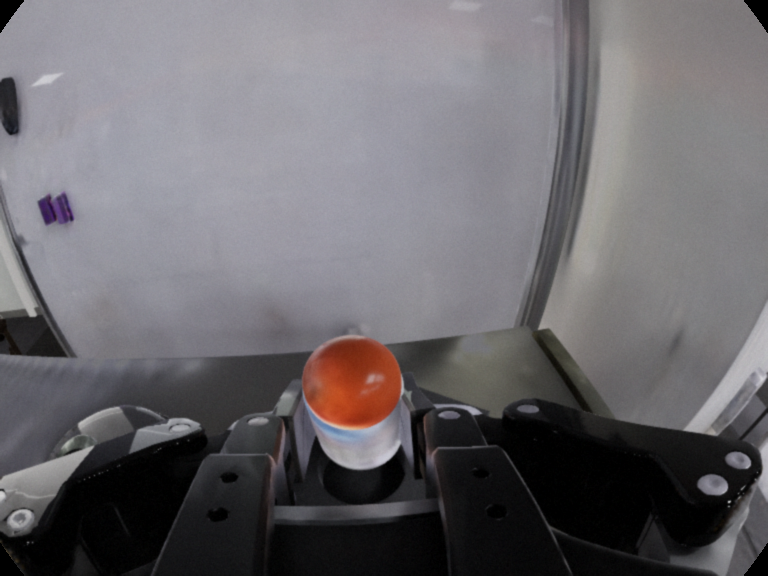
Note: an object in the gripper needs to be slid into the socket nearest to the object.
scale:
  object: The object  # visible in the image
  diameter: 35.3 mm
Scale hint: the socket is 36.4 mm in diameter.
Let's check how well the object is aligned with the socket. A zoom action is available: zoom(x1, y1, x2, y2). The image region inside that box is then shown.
zoom(240, 276, 540, 576)
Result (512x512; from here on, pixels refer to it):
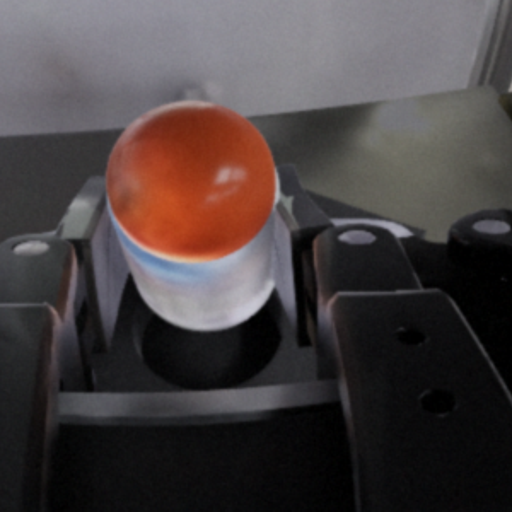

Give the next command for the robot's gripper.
Swing the object's top 15° further from the camera, pivoting on its leading end. Shift the object 1.9 mm to the left and 13.0 mm nearer to the camera. Then slide it straight in.
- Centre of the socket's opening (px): x=207, y=322
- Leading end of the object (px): x=205, y=264
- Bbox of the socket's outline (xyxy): [132, 262, 283, 390]
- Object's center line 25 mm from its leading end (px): x=199, y=227
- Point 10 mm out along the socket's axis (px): x=203, y=303
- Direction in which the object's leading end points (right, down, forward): [-0.01, 0.69, 0.72]
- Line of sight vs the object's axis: 18°
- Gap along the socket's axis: 6.4 mm
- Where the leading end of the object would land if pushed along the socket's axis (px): x=207, y=278
